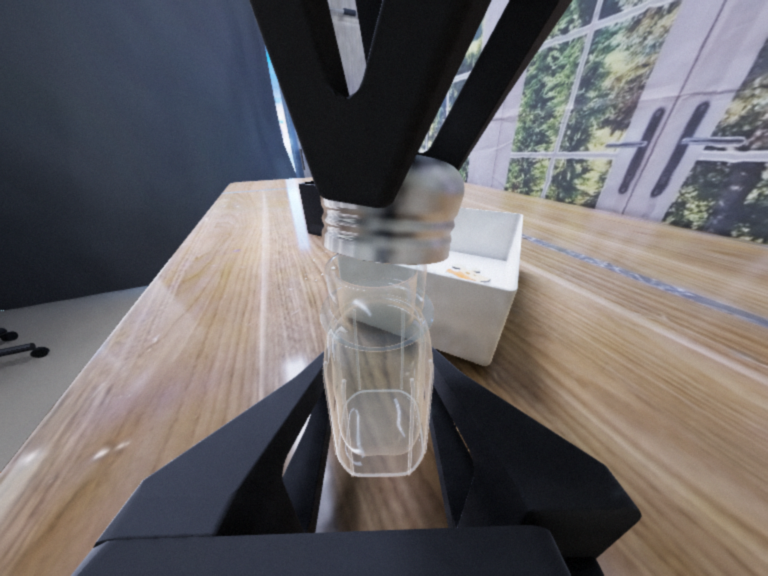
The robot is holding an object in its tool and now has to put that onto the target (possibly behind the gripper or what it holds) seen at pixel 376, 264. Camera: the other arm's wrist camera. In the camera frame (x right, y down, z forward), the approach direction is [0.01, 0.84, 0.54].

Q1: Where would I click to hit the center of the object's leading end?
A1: (385, 246)

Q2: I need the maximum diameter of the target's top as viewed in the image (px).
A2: 102 px

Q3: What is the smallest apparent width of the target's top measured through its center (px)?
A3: 48 px

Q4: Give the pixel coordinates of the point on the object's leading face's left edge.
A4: (323, 240)

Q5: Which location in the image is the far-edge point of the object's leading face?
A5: (383, 236)

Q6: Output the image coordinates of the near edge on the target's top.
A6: (375, 292)

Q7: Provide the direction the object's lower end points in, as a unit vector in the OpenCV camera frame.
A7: [-0.10, 0.92, 0.37]

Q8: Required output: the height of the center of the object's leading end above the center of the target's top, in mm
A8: 6.8 mm

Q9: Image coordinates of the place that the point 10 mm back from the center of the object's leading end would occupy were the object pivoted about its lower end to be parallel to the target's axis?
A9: (385, 208)

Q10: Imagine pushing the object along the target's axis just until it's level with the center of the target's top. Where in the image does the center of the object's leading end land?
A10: (385, 269)

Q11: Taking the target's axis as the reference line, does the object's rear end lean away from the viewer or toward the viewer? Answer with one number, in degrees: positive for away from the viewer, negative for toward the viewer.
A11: 11

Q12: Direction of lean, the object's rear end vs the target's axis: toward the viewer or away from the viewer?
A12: away

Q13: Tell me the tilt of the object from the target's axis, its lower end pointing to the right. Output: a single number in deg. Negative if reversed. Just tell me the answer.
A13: -7

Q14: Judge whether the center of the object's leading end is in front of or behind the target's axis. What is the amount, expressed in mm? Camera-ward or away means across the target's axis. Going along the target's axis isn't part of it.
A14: in front, 3.1 mm

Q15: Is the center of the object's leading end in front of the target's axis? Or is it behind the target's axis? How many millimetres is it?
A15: in front, 3.1 mm
